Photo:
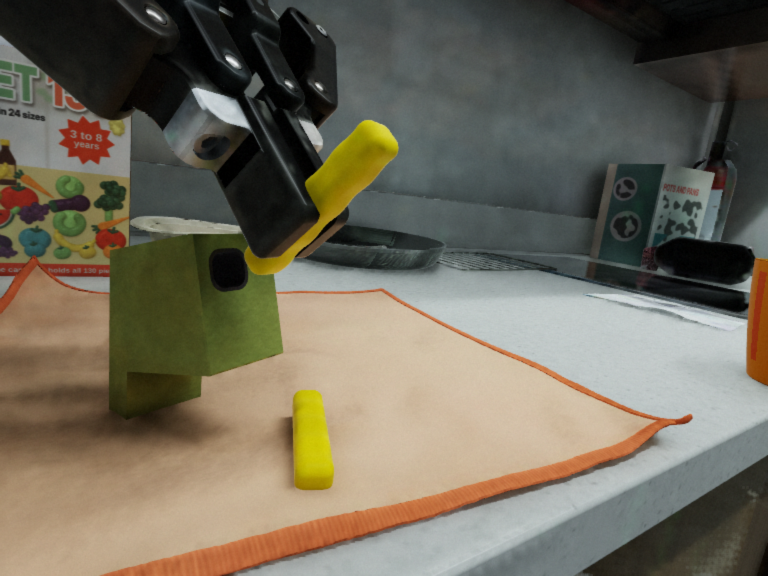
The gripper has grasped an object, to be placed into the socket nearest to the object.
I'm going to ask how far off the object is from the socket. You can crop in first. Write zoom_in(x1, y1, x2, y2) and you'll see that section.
zoom_in(170, 150, 380, 360)
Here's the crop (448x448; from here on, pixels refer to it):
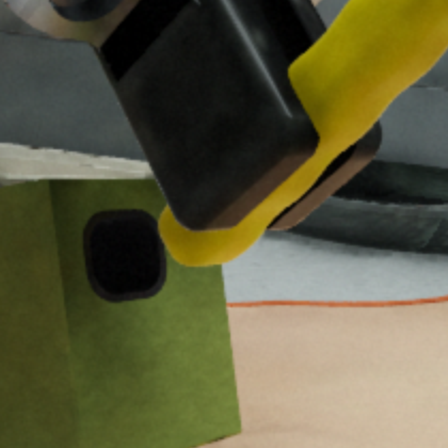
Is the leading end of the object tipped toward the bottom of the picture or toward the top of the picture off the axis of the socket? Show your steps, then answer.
Leading end at (187, 248)
30 mm back along its center line: (321, 106)
If it were straight, that would be at (359, 225)
The difference has a component of 124.5 px toward the top of the picture
At about 8.25 px/mm, that's 124.5 / 8.25 = 15.1 mm
Its rear end leans asin(15.1 / 30) = 30° that way, so its leading end points toward the bottom of the picture
Answer: down
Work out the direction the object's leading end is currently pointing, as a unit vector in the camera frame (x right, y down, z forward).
[-0.68, 0.56, 0.47]
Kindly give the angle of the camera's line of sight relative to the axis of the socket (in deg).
40°
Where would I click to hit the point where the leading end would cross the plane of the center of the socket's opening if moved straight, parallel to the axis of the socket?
(125, 256)
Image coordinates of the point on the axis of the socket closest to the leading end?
(188, 247)
